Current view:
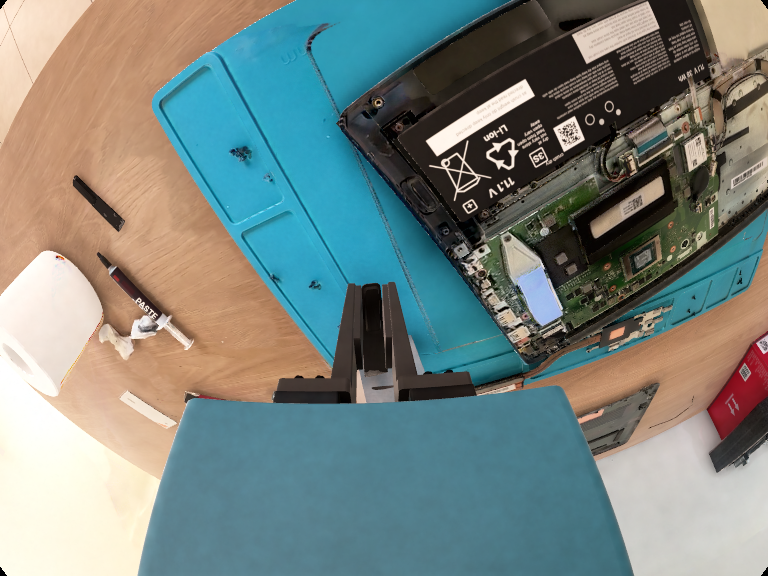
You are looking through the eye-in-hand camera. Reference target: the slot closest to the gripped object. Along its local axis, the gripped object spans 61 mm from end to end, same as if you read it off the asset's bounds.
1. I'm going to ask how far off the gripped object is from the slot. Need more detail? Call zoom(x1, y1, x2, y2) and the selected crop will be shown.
zoom(310, 270, 440, 400)
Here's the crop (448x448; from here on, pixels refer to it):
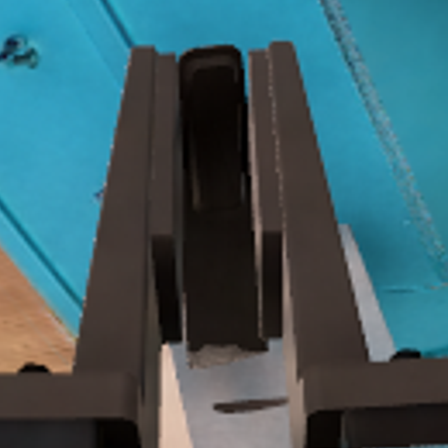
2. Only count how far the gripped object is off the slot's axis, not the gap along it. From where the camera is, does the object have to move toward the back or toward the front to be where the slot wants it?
back
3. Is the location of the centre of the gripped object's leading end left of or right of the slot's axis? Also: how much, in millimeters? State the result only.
6 mm left
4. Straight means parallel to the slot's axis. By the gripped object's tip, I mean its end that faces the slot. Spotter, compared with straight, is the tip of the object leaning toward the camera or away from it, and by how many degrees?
Toward the camera, 16.6°
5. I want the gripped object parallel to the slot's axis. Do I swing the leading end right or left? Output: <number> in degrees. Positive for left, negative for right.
+12.9
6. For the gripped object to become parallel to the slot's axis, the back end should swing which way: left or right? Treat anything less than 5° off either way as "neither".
Right
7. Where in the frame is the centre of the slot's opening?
[253, 405]
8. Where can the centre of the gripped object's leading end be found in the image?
[227, 364]
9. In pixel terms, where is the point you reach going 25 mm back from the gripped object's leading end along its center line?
[221, 246]
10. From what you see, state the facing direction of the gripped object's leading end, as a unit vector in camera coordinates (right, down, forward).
[0.03, 0.94, 0.35]
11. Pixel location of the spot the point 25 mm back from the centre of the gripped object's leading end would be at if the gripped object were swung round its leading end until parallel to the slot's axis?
[247, 277]
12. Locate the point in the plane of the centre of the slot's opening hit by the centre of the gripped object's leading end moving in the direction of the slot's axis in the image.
[218, 405]
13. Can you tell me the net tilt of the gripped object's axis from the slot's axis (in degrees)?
20.9
